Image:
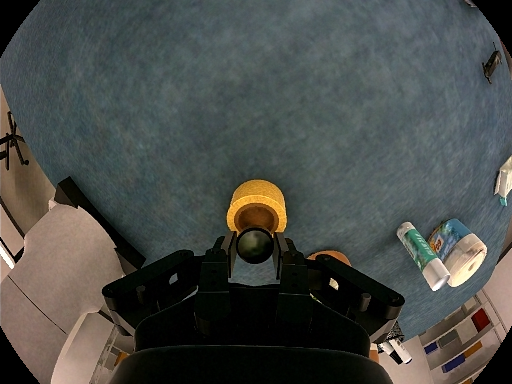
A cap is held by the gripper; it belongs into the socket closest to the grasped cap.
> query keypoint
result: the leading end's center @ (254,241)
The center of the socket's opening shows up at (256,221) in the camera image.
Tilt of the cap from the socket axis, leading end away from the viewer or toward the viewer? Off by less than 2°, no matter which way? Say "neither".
away
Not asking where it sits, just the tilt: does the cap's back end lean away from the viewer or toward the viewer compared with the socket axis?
toward
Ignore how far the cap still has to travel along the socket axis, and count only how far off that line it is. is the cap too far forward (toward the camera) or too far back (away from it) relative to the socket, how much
too far back, 9.1 mm
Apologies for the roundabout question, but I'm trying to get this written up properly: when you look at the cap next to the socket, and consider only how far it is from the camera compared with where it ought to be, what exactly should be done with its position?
Move it closer to the camera
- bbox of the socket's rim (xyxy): [238, 206, 274, 235]
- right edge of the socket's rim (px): (274,223)
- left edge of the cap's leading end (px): (236,239)
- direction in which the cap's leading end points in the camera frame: [0.02, -0.01, 1.00]
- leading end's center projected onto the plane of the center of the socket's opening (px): (256,230)
